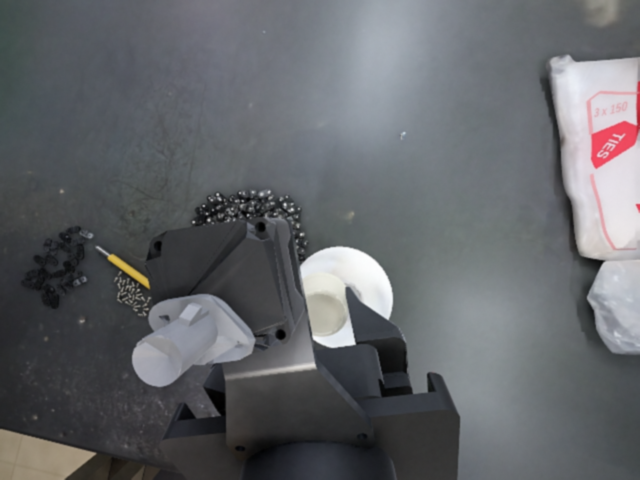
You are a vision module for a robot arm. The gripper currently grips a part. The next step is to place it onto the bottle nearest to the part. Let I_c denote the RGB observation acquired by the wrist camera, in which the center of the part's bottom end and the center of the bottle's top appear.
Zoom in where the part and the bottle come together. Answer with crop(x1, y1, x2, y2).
crop(250, 220, 400, 370)
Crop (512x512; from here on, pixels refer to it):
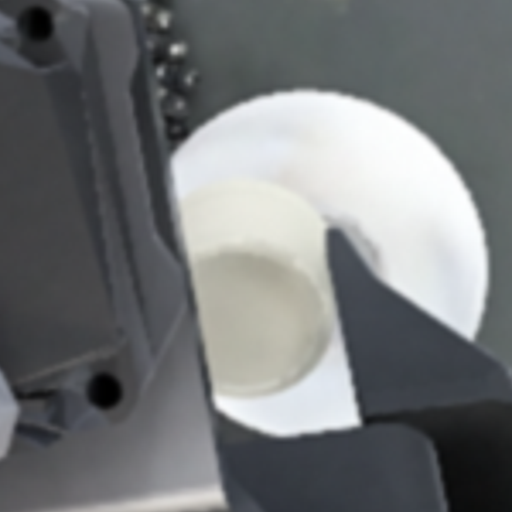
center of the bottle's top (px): (320, 279)
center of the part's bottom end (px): (244, 260)
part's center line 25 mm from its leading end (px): (239, 323)

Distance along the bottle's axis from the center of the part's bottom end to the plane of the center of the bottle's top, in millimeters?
Hard to tell when looking along the axis: roughly 0 to 23 mm. A look from the side would settle it.
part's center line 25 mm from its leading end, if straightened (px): (240, 274)
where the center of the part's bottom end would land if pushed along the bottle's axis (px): (246, 255)

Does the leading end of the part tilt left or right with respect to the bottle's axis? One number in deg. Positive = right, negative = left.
+1

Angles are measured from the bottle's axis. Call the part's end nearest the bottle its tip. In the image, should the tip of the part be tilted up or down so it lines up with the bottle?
down

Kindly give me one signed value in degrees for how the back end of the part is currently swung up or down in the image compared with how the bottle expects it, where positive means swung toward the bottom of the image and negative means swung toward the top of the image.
+22°

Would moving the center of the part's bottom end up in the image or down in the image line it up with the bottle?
down
